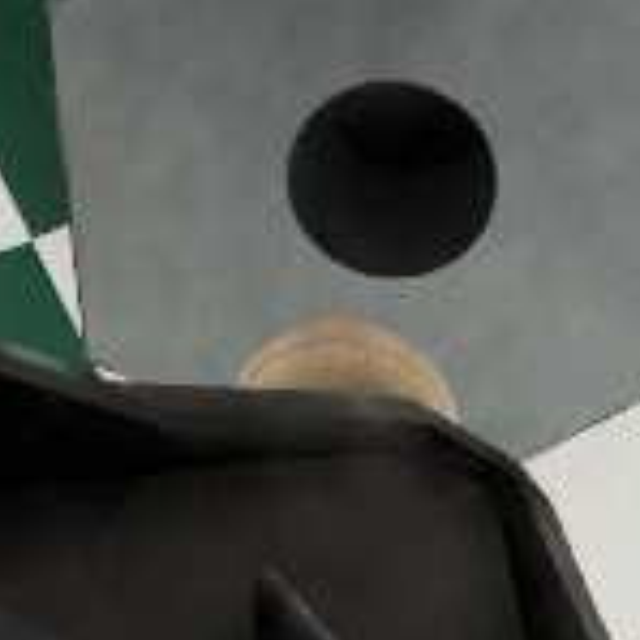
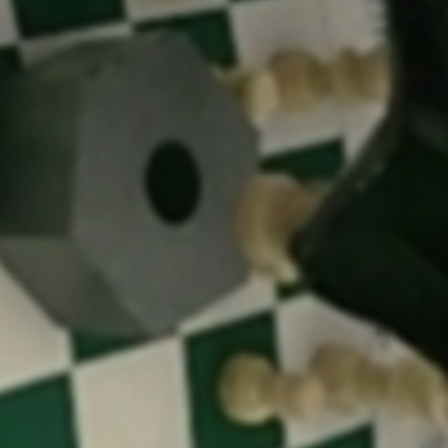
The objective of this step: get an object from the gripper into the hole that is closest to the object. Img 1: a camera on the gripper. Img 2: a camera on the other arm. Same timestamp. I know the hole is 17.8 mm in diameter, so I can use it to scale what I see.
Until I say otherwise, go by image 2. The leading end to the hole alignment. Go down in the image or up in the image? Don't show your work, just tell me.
up
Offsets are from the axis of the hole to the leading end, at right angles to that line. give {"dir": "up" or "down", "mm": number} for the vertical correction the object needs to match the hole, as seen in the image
{"dir": "up", "mm": 7.1}
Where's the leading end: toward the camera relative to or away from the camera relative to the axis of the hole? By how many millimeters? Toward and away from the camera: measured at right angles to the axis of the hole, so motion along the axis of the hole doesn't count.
toward, 2.7 mm
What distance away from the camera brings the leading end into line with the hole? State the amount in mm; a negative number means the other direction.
2.7
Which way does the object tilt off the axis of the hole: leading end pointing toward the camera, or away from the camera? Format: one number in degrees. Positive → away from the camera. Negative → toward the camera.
1
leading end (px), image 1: [343, 421]
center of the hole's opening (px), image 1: [391, 181]
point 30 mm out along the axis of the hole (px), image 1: [356, 331]
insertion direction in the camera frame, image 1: [0.18, -0.42, 0.89]
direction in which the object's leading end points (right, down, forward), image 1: [0.19, -0.44, 0.88]
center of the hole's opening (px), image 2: [173, 183]
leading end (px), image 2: [261, 219]
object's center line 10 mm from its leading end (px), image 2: [295, 221]
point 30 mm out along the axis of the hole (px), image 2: [269, 182]
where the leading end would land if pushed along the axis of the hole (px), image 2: [165, 217]
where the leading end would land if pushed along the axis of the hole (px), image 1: [378, 263]
